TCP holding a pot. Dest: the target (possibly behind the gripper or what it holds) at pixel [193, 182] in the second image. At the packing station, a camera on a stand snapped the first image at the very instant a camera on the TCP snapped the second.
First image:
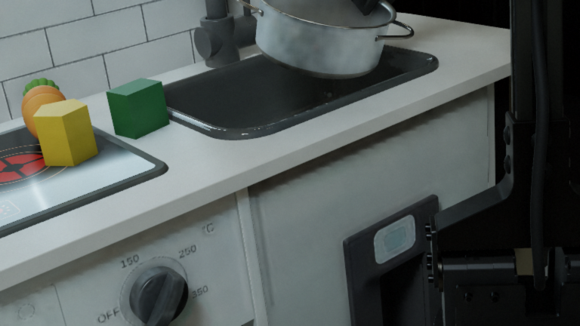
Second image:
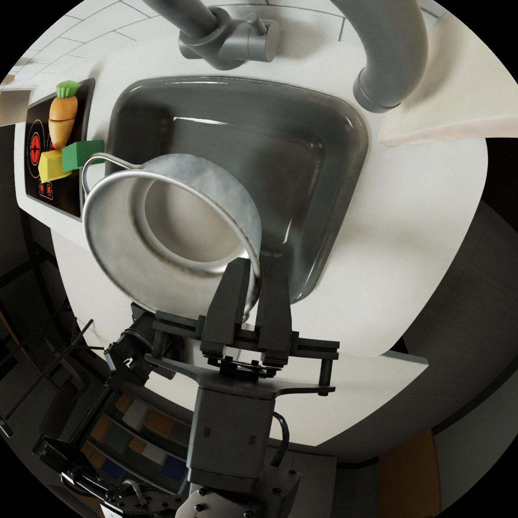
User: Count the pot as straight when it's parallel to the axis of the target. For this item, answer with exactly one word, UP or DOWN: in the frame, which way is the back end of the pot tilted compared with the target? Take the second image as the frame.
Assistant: DOWN
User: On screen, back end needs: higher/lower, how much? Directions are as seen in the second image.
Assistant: Higher, 17°
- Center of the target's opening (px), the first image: (289, 76)
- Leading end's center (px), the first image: (315, 56)
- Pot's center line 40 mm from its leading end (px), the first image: (324, 13)
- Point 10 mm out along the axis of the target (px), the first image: (288, 66)
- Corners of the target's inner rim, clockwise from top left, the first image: (137, 94), (324, 34), (443, 58), (239, 135)
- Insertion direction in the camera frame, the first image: [0.12, 0.91, 0.40]
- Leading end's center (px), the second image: (190, 221)
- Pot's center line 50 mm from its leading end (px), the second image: (160, 267)
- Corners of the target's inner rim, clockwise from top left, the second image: (118, 88), (365, 115), (295, 308), (108, 236)
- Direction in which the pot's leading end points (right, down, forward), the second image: [0.14, -0.67, 0.73]
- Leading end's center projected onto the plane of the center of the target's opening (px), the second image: (202, 215)
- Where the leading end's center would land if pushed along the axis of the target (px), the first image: (318, 77)
